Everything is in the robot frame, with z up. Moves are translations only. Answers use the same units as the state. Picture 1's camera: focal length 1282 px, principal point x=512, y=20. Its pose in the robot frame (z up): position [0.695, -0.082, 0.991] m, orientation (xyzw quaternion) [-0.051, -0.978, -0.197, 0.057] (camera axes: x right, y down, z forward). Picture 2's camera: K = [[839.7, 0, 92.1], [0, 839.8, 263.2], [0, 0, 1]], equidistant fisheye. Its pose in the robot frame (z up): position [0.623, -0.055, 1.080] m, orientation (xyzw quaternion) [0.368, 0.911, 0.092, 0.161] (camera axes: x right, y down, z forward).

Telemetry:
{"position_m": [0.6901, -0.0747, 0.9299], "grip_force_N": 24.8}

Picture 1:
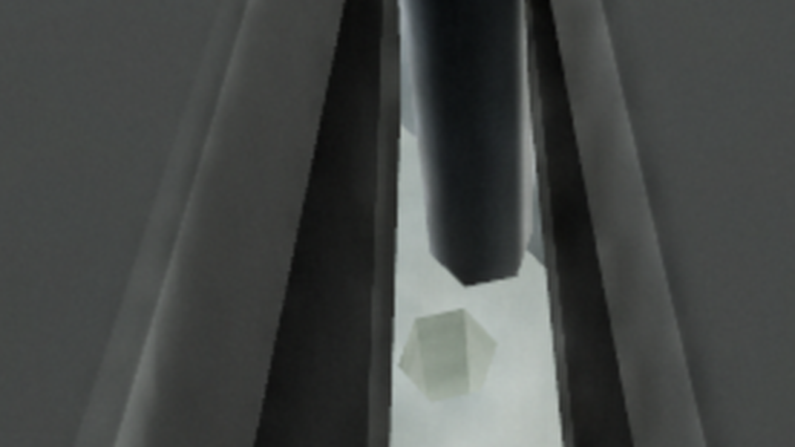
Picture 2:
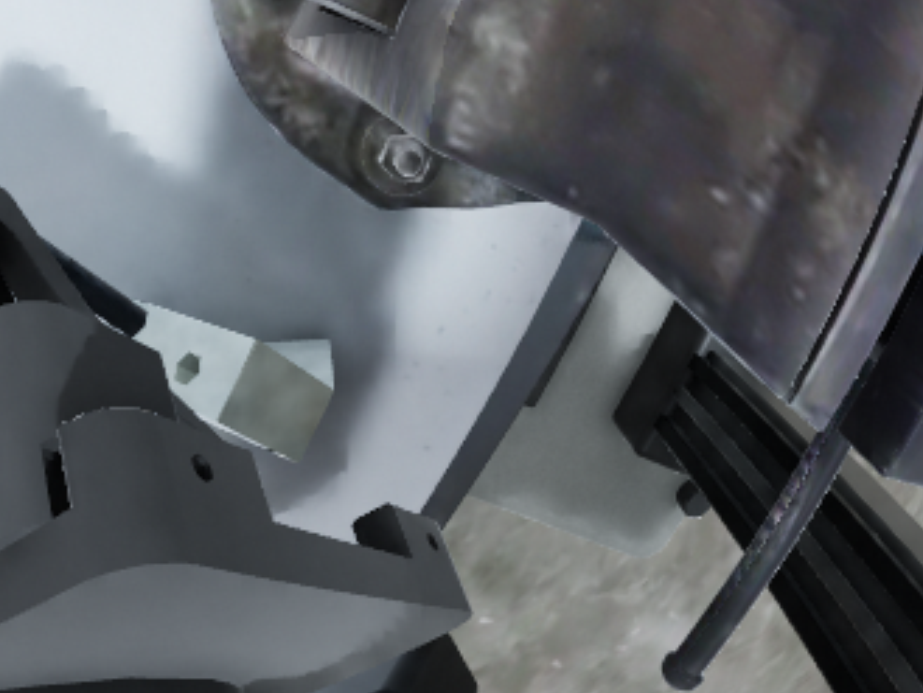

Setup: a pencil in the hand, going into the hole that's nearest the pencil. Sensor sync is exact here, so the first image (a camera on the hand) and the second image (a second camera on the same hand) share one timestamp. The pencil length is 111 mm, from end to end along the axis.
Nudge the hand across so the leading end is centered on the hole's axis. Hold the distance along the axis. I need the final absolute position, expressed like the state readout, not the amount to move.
[0.6934, -0.0746, 0.9301]
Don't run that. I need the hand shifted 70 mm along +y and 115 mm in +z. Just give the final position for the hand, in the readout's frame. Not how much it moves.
[0.6901, -0.0047, 1.0449]
